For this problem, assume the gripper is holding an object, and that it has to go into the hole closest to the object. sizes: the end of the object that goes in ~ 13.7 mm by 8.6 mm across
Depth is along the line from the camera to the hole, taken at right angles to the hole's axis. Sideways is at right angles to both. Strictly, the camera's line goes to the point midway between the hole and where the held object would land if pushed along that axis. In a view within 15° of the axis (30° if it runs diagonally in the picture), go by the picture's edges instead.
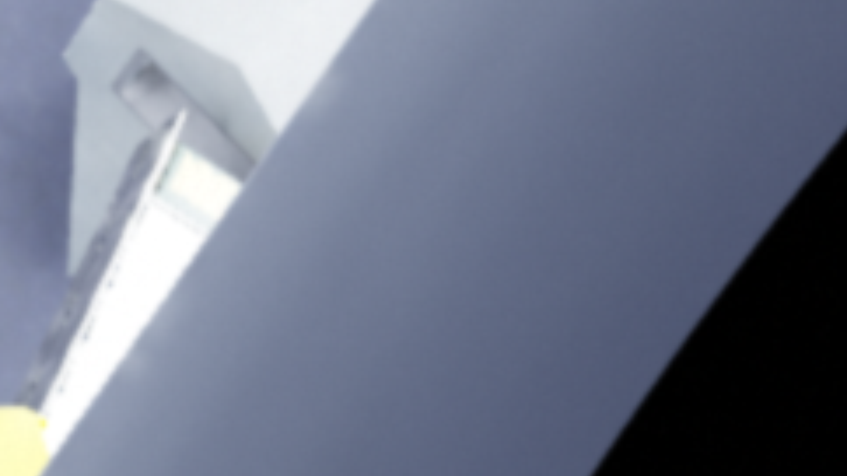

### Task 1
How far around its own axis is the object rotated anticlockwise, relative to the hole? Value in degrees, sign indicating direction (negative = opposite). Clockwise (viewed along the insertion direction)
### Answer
-8
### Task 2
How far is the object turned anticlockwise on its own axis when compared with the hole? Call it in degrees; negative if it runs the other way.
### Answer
-8
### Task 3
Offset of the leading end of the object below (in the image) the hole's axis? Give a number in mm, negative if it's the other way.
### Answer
+4.4
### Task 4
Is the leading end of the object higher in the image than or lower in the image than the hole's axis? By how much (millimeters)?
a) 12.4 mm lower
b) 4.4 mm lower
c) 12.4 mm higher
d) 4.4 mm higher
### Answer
b
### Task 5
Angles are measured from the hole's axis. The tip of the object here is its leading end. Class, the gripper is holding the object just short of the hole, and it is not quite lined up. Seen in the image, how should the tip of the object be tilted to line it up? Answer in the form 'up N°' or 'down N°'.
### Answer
down 18°
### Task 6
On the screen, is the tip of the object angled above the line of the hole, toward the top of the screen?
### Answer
Yes
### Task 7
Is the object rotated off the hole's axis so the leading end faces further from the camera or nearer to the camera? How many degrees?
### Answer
Further, 10 degrees
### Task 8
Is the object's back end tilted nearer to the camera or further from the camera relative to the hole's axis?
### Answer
Nearer
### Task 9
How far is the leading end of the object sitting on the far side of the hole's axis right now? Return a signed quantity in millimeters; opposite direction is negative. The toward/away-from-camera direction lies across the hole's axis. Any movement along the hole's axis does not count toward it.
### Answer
-7.8
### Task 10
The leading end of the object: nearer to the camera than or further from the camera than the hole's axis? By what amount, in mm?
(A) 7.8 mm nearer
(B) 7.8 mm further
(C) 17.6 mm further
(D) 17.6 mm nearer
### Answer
A
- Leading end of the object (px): (223, 160)
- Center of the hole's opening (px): (186, 129)
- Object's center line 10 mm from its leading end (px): (184, 246)
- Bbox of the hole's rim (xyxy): [118, 54, 258, 201]
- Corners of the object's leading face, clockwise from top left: (139, 137), (183, 100), (308, 184), (261, 217)
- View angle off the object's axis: 56 degrees
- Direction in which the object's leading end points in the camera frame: [0.38, -0.75, 0.55]
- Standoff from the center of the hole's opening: 3.3 mm
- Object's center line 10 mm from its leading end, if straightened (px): (149, 231)
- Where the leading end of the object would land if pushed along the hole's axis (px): (246, 137)
